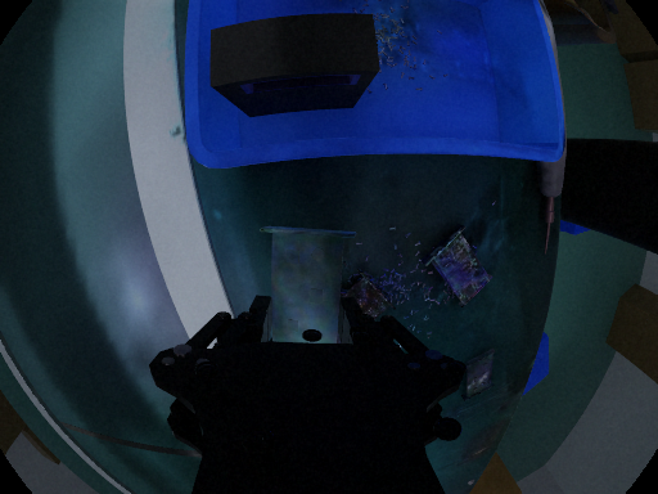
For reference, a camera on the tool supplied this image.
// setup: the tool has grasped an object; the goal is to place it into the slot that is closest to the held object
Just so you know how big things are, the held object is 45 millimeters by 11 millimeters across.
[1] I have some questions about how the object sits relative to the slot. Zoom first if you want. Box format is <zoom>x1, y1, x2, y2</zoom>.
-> <zoom>90, 0, 500, 410</zoom>
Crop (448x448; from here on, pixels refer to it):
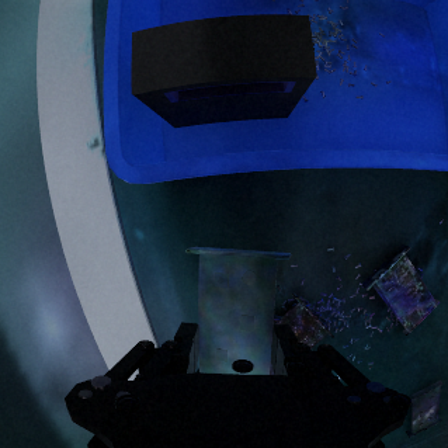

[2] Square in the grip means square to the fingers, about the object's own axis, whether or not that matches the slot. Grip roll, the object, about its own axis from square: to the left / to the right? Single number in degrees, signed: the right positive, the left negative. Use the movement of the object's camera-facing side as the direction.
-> -14

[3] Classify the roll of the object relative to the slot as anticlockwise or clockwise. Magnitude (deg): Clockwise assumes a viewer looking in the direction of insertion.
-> 12° anticlockwise

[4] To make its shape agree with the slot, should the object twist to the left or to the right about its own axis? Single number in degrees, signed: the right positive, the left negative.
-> +12

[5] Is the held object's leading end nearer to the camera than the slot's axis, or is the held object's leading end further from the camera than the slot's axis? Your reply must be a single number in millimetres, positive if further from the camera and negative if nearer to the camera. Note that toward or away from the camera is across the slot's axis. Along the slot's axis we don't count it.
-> +1

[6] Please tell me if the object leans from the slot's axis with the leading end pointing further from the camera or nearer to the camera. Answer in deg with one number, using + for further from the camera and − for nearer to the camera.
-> +7

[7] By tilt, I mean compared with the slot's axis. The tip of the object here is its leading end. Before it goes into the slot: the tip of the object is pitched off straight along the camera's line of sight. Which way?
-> Away from the lens

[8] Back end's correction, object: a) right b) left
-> a
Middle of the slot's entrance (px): (230, 90)
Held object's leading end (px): (238, 250)
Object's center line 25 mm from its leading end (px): (236, 306)
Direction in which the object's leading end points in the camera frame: [0.05, -0.99, -0.16]
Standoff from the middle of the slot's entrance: 70 mm
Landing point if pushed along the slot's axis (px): (225, 90)
